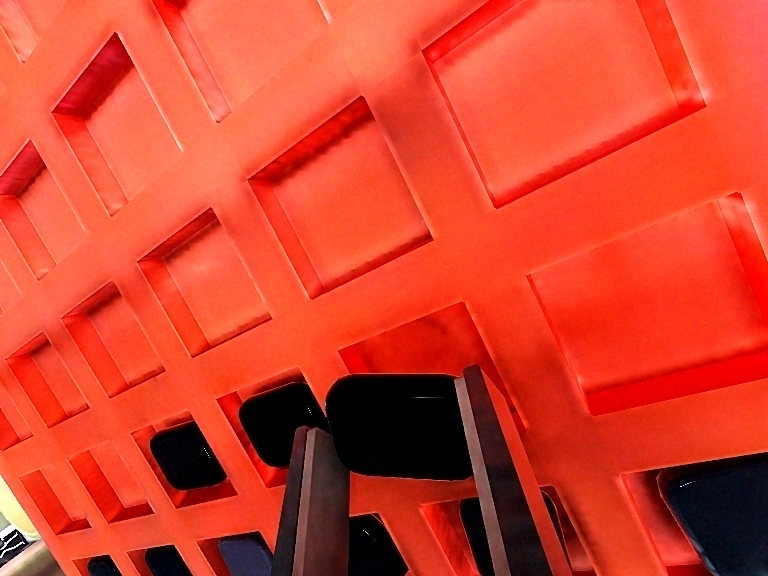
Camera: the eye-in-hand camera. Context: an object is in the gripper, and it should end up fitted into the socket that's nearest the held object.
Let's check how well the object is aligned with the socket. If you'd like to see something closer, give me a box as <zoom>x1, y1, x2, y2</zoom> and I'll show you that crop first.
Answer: <zoom>260, 200, 570, 510</zoom>
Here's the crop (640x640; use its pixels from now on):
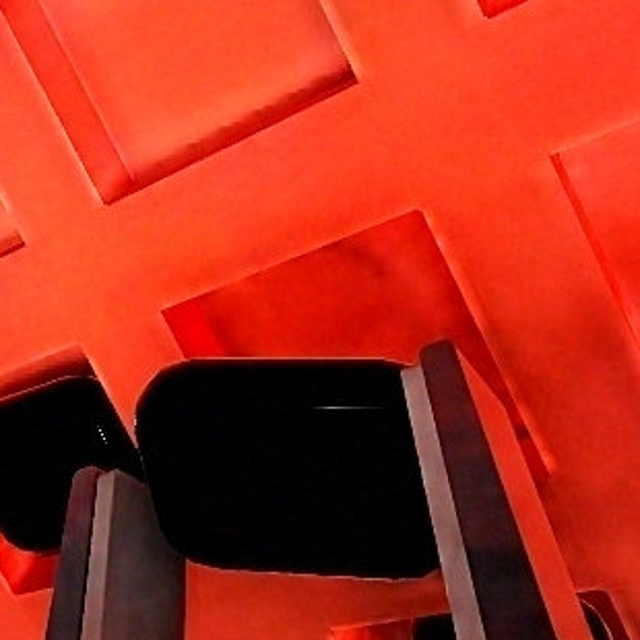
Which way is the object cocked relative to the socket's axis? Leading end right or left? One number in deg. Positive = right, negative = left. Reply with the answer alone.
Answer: -12.1
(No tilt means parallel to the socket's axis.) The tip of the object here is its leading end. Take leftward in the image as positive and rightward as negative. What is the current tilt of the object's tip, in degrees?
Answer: 12.1°
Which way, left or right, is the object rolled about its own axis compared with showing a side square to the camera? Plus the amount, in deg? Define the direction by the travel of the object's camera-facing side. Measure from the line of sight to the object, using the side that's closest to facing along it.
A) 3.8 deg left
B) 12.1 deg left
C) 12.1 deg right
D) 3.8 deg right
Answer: B
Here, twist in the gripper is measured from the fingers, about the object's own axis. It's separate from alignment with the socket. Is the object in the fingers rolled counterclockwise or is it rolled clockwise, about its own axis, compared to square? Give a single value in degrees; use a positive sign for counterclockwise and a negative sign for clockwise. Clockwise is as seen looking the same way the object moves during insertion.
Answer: -23.6
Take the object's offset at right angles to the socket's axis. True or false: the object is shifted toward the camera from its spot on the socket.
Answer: True
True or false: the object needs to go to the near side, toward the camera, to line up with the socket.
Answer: False
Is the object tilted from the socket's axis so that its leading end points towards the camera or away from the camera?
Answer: towards
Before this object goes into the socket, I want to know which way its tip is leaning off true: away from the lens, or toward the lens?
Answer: Toward the lens
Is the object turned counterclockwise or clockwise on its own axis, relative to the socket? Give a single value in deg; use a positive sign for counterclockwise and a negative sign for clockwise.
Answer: -23.5
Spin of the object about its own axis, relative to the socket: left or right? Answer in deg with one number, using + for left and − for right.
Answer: -23.5
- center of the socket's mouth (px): (343, 388)
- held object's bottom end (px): (300, 444)
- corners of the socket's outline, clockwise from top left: (158, 310), (420, 205), (552, 477), (279, 538)
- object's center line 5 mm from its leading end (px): (296, 471)
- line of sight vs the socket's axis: 33.0 deg
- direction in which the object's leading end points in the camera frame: [0.16, -0.44, 0.88]
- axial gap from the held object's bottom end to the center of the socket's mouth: 20.6 mm
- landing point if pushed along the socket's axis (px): (333, 372)
